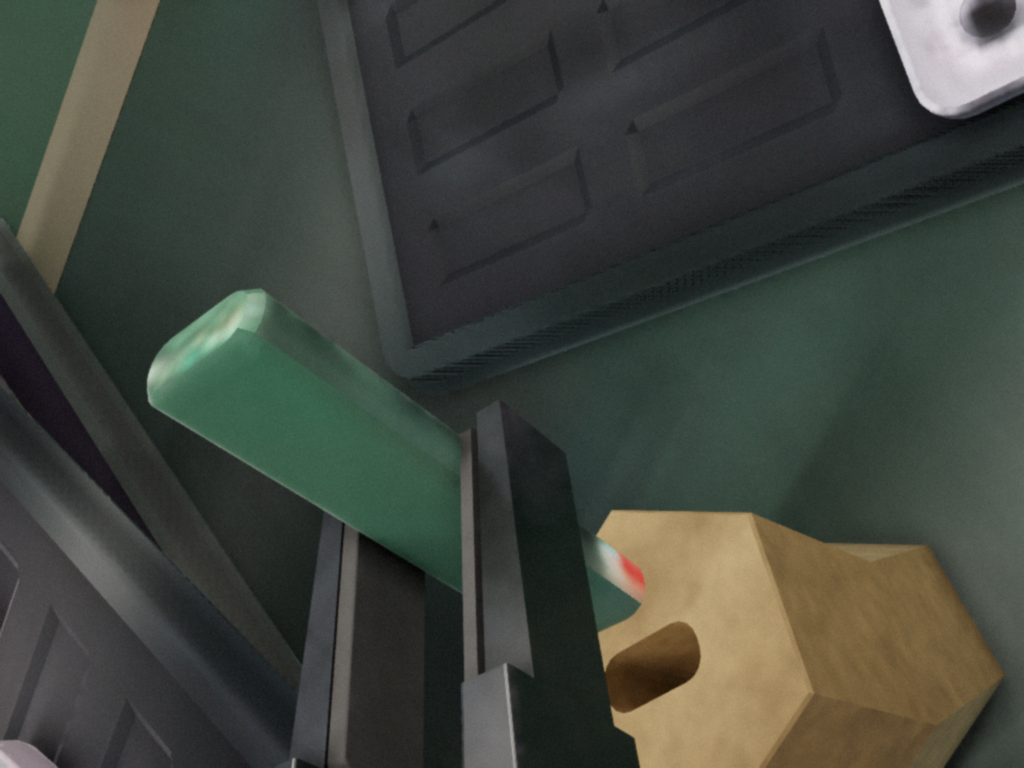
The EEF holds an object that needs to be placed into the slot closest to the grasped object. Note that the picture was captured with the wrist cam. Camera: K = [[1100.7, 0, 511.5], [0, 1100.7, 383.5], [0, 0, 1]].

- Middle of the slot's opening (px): (650, 667)
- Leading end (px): (596, 609)
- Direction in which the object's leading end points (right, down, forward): [0.62, 0.51, 0.60]
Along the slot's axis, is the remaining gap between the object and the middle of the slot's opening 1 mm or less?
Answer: No
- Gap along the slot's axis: 15.7 mm
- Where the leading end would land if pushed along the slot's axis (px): (657, 626)
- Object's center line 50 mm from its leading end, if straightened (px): (350, 540)
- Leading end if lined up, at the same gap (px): (588, 652)
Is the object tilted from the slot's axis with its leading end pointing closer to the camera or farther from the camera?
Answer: Farther
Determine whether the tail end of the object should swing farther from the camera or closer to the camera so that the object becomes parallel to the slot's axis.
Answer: Farther
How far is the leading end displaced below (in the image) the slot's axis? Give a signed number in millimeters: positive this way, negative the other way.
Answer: -7.1
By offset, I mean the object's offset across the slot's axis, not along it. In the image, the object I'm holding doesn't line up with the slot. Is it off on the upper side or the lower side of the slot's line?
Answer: upper
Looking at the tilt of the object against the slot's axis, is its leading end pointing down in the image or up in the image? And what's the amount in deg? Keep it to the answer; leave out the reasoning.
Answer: Down, 12°
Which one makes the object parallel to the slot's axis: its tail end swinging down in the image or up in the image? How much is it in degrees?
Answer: Down, 12°
